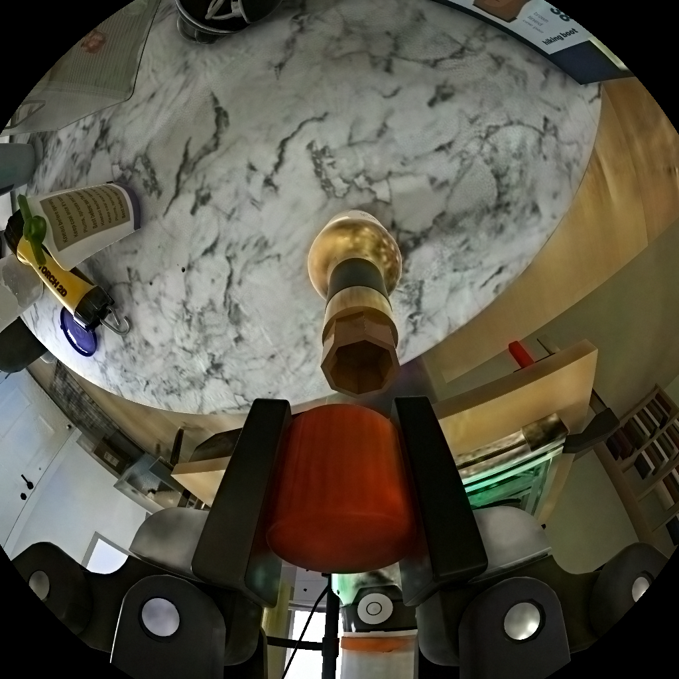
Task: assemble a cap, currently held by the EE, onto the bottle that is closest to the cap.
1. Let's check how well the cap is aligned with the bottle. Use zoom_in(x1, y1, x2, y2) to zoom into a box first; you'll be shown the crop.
zoom_in(190, 300, 530, 640)
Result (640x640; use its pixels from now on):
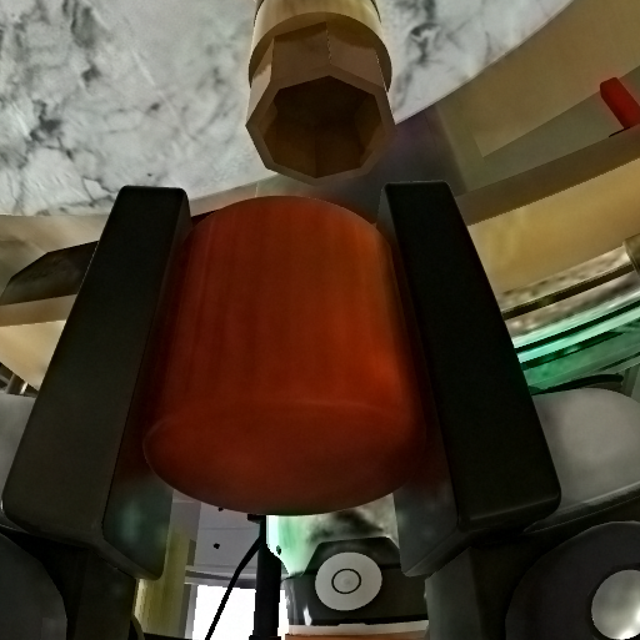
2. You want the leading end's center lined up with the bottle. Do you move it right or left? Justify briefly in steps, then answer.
Leading end at [287, 283], bottle at [323, 131]
Gap along the axis ≈ 18.6 mm
Pushed straight on, it lands at [291, 167]
Its miss has a component of 32.6 px left
Scale that way ≈ 7.9 px/mm
Offset = 32.6 / 7.9 = 4.1 mm
Answer: right
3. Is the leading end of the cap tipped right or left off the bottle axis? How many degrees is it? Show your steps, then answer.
Leading end at [287, 283]
20 mm back along its center line: [283, 453]
If it were straight, that would be at [281, 468]
The difference has a component of 3.4 px right
At about 12.77 px/mm, that's 3.4 / 12.77 = 0.3 mm
Its tail end leans asin(0.3 / 20) = 1° that way, so its leading end points left
Answer: 1° left
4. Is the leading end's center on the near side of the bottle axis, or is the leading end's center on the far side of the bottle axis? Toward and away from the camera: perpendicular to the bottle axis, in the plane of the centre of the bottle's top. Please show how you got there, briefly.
Leading end at [287, 283], bottle at [323, 131]
Gap along the axis ≈ 18.6 mm
Pushed straight on, it lands at [291, 167]
Its miss has a component of 35.8 px to the far side
Scale that way ≈ 6.08 px/mm
Offset = 35.8 / 6.08 = 5.9 mm
Answer: far side
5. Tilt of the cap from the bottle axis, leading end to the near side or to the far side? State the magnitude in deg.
10° to the far side
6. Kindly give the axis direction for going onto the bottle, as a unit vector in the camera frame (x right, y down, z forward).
[0.03, -0.51, 0.86]
